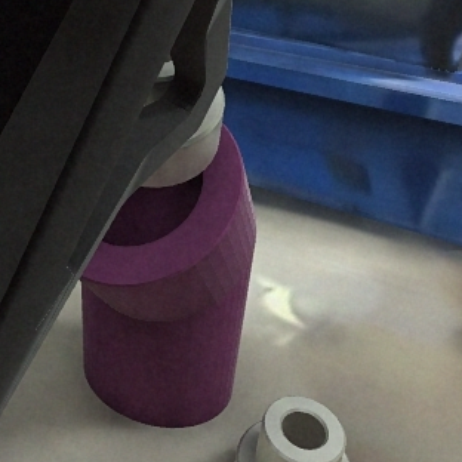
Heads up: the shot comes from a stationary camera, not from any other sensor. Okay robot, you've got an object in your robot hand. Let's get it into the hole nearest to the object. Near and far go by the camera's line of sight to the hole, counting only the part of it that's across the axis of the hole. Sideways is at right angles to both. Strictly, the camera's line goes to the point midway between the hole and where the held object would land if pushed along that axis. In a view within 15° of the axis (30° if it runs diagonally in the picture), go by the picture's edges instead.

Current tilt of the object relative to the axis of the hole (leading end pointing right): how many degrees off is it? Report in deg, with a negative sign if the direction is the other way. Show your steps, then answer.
Leading end at (154, 134)
10 mm back along its center line: (154, 103)
If it were straight, that would be at (142, 108)
The difference has a component of 13.5 px right
At about 4.73 px/mm, that's 13.5 / 4.73 = 2.9 mm
Its back end leans asin(2.9 / 10) = 17° that way, so its leading end points left
So: -17

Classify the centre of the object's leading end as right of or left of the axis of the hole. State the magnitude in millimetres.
right, 8.9 mm

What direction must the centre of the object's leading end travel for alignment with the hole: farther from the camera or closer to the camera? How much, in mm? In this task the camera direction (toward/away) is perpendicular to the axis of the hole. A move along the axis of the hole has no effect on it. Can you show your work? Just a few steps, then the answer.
Leading end at (154, 134), hole at (135, 182)
Gap along the axis ≈ 7.1 mm
Pushed straight in, it lands at (162, 151)
Its miss has a component of 15.2 px farther from the camera
Scale that way ≈ 3.52 px/mm
Offset = 15.2 / 3.52 = 4.3 mm
So: closer, 4.3 mm

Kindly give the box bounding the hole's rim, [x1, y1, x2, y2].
[71, 124, 203, 246]

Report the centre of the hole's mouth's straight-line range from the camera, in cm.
12.8 cm

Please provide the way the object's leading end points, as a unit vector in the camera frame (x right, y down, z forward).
[-0.03, 0.59, 0.81]
